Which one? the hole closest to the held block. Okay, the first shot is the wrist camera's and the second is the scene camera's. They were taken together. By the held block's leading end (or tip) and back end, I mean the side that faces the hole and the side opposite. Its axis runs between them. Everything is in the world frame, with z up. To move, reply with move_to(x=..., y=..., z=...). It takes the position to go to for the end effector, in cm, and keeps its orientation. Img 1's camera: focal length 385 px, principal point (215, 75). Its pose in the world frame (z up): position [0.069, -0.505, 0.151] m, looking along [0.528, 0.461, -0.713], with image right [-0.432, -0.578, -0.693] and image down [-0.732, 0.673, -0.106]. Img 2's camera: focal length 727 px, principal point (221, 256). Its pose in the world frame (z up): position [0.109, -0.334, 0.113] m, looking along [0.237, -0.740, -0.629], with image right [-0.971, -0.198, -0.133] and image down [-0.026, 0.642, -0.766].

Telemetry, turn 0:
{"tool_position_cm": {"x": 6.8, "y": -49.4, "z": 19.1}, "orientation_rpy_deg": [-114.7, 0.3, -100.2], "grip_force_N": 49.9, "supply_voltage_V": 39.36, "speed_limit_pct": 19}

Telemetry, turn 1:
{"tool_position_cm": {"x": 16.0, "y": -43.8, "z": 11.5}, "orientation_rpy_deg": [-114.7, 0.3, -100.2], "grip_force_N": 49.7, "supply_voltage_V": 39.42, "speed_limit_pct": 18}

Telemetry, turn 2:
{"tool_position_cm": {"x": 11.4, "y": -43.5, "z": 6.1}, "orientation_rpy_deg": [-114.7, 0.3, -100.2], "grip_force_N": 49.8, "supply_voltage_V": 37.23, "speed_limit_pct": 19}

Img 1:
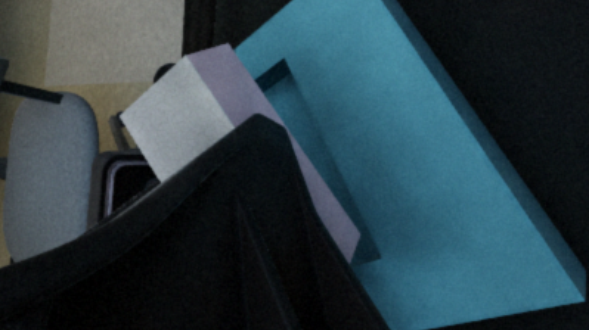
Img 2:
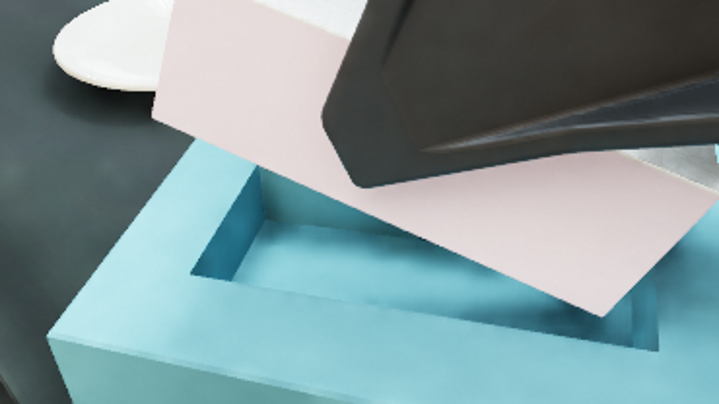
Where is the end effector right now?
{"x": 11.4, "y": -43.5, "z": 6.1}
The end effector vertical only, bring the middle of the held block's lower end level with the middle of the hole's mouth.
move_to(x=11.4, y=-43.5, z=4.4)
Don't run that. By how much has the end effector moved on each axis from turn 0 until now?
{"x": 4.6, "y": 5.9, "z": -13.0}
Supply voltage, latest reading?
37.23 V
